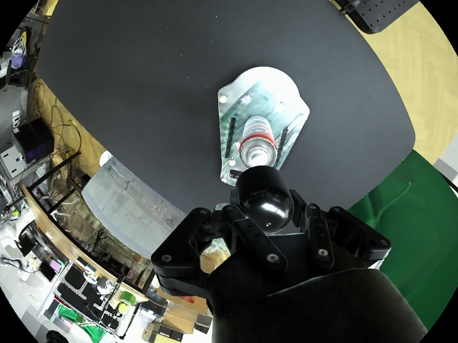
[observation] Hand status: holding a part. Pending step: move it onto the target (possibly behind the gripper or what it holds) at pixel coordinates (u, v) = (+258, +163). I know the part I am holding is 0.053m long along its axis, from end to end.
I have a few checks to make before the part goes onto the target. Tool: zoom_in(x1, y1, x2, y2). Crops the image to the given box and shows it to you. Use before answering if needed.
zoom_in(220, 120, 320, 220)
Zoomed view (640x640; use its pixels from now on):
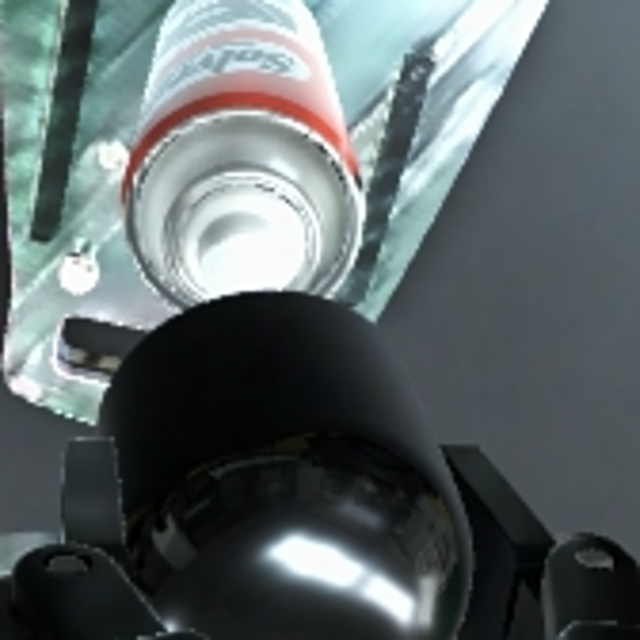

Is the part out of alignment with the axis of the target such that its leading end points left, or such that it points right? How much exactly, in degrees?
left, 7°

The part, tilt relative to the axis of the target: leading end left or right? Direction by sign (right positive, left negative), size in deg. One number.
-7

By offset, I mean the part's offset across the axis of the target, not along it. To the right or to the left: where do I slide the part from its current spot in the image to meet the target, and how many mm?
To the left, 2.5 mm

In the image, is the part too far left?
No

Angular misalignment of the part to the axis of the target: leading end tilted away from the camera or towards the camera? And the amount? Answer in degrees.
towards, 2°

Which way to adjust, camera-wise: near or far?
Near.

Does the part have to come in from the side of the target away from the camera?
Yes

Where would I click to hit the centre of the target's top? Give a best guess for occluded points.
(242, 275)

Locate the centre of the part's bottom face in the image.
(257, 432)

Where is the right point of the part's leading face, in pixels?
(414, 419)

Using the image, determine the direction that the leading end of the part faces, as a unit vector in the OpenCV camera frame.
[0.02, -0.50, 0.86]

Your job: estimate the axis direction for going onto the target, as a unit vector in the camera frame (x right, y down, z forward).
[0.15, -0.48, 0.87]

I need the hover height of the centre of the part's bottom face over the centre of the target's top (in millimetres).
39.0 mm

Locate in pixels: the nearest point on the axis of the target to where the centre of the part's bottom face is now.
(242, 383)

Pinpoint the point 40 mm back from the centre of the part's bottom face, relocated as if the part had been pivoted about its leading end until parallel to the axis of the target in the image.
(257, 598)

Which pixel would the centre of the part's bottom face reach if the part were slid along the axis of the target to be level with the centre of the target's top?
(256, 318)

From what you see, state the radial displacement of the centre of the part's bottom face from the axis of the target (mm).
9.7 mm
